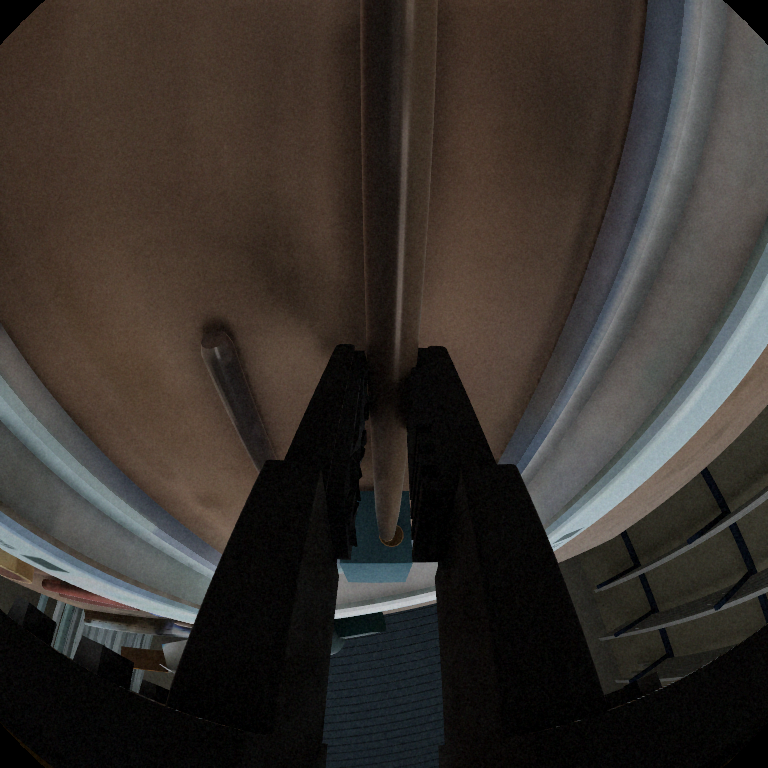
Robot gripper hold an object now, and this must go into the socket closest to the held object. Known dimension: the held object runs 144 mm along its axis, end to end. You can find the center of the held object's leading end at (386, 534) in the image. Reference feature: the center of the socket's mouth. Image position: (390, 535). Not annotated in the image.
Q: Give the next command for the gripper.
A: Tilt the object's rear end 5 degrees toward the viewer, pivoting on its leading end. Shift the object 2 mm to the right and 3 mm away from the viewer. Then slide it straight in.
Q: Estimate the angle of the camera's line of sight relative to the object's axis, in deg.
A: 23 degrees
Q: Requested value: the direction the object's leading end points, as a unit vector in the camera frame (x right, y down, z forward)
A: [-0.01, 0.73, 0.68]
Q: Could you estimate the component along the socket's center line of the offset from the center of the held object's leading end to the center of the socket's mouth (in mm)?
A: 9 mm
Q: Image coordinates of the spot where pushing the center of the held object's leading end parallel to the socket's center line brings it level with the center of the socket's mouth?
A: (386, 542)
